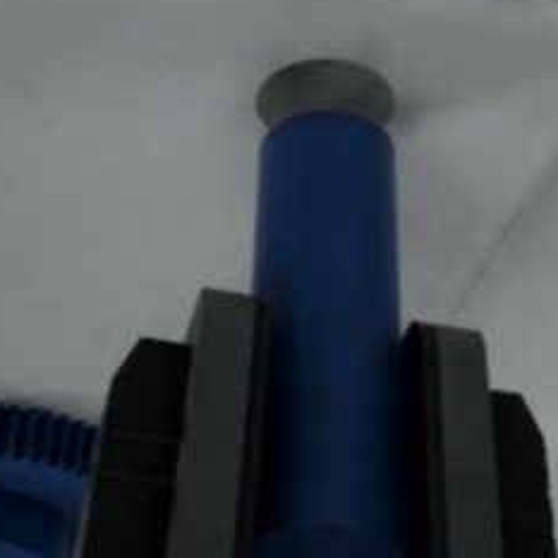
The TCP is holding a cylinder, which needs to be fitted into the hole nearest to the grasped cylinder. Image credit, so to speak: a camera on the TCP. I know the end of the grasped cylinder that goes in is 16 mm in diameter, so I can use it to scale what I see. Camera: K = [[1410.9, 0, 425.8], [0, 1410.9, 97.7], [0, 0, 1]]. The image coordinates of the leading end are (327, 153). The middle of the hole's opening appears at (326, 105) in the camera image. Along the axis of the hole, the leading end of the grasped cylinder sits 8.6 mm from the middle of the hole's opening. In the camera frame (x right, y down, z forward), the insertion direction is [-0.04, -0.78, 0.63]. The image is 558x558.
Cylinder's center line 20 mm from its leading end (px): (325, 294)
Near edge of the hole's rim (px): (326, 59)
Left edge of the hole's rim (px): (256, 105)
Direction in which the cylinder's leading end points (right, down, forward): [-0.04, -0.73, 0.68]
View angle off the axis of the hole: 51 deg
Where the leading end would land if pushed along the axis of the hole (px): (327, 95)
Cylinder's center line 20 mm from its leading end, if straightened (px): (327, 301)

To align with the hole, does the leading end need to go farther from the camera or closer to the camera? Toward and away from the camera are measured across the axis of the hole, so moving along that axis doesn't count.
Farther

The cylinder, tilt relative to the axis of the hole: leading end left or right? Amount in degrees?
1 deg right
